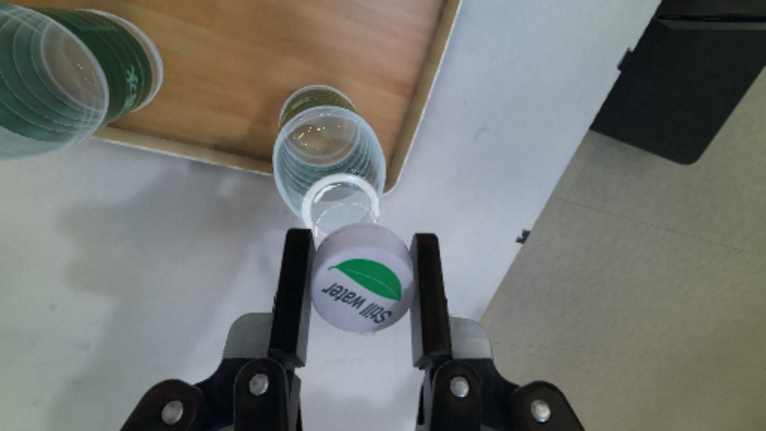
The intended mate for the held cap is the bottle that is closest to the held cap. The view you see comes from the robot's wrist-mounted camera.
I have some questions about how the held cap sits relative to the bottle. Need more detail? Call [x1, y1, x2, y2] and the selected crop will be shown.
[270, 170, 460, 360]
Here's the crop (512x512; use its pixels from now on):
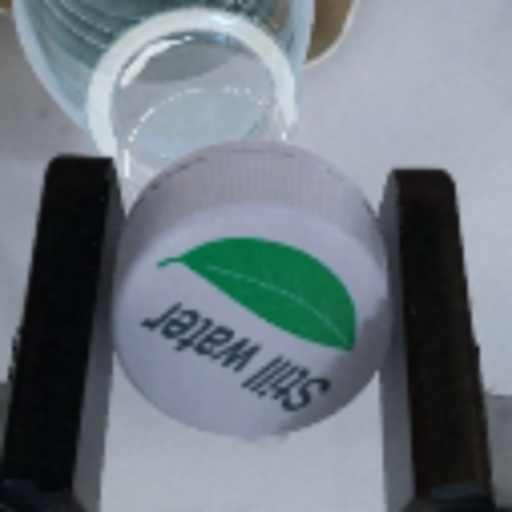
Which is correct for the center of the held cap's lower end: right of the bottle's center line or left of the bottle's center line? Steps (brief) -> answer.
Leading end at [252, 257], bottle at [207, 160]
Gap along the axis ≈ 22.9 mm
Pushed straight on, it lands at [226, 165]
Its miss has a component of 16.7 px right
Scale that way ≈ 6.91 px/mm
Offset = 16.7 / 6.91 = 2.4 mm
=> right
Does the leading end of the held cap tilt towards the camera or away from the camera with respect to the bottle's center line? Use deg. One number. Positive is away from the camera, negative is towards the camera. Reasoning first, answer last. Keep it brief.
Leading end at [252, 257]
10 mm back along its center line: [252, 303]
If it were straight, that would be at [266, 307]
The difference has a component of 6.8 px towards the camera
At about 6.72 px/mm, that's 6.8 / 6.72 = 1.0 mm
Its tail end leans asin(1.0 / 10) = 6° that way, so its leading end points away from the camera
=> 6
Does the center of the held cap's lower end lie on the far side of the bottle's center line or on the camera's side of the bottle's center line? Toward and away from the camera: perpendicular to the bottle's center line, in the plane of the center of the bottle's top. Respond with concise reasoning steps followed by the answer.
Leading end at [252, 257], bottle at [207, 160]
Gap along the axis ≈ 22.9 mm
Pushed straight on, it lands at [226, 165]
Its miss has a component of 9.2 px away from the camera
Scale that way ≈ 5.89 px/mm
Offset = 9.2 / 5.89 = 1.6 mm
=> far side
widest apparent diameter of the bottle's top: 177 px
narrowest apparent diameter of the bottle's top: 150 px
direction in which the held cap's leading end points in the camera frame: [-0.06, -0.40, 0.91]
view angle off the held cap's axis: 32 deg
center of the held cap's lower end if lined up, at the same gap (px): [230, 252]
